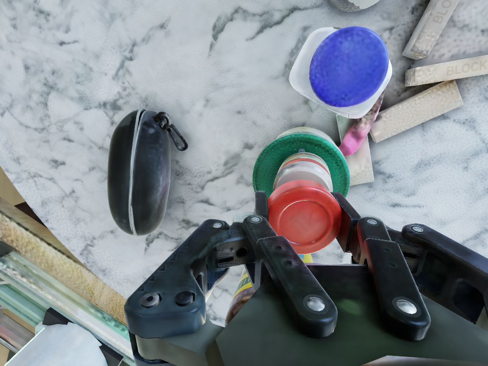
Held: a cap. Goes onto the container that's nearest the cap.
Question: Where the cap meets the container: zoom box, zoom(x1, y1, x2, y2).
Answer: zoom(240, 160, 350, 270)
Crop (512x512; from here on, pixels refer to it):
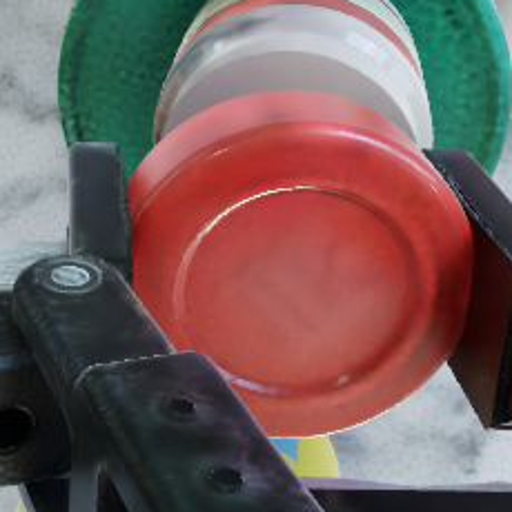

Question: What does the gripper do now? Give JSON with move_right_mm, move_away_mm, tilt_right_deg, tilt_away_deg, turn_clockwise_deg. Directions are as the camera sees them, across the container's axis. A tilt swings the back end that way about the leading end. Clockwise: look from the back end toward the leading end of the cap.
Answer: {"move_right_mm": 0.1, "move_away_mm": 0.3, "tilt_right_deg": -12, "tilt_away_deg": -2, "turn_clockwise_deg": 0}

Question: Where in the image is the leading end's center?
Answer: (277, 243)

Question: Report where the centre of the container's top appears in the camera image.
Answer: (285, 174)

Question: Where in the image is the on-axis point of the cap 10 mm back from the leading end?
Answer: (291, 280)

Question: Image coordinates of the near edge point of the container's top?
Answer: (298, 49)

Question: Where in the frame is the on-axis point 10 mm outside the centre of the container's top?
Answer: (283, 200)

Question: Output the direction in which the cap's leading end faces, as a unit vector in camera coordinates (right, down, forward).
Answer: [0.03, -0.35, 0.93]

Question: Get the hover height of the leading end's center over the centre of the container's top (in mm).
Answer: 25.8

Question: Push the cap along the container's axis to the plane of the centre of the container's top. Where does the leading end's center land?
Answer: (284, 173)

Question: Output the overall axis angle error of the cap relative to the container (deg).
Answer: 12
